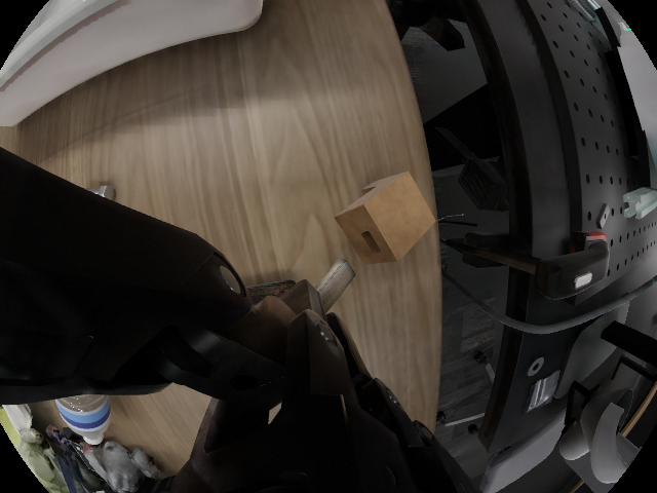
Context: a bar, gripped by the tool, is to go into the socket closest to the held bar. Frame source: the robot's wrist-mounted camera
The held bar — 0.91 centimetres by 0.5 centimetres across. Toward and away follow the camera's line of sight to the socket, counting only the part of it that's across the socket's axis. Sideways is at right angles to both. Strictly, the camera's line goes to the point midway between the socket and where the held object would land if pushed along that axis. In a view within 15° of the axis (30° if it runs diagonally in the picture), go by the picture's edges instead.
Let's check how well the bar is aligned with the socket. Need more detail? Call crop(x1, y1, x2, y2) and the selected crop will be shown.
crop(280, 200, 400, 320)
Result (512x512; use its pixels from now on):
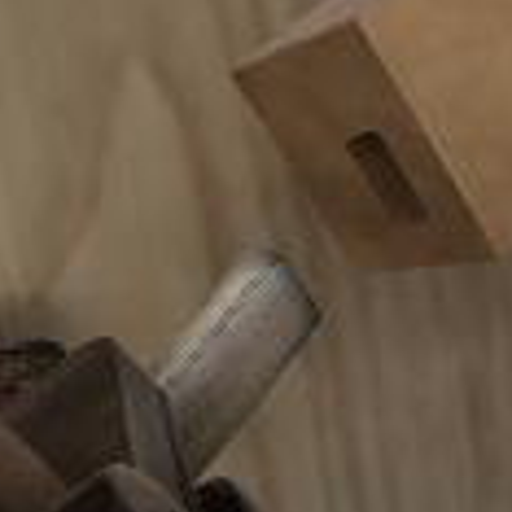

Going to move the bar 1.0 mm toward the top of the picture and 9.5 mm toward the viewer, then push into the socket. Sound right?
No. Swing the bar's back end 9° toward the top of the picture, pivoting on its leading end. Roll it 11° anticlockwise, as seen from its back end. Then make that move, and push it straight in.

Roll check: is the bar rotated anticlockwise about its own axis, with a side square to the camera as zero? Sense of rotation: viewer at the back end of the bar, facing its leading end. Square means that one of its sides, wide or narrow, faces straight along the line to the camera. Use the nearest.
No
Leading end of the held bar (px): (286, 282)
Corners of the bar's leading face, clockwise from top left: (244, 246), (279, 248), (327, 317), (292, 313)
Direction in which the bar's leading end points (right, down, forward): [0.59, -0.67, 0.45]
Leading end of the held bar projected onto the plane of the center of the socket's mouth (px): (353, 222)
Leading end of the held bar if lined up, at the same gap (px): (314, 242)
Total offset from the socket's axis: 9.6 mm
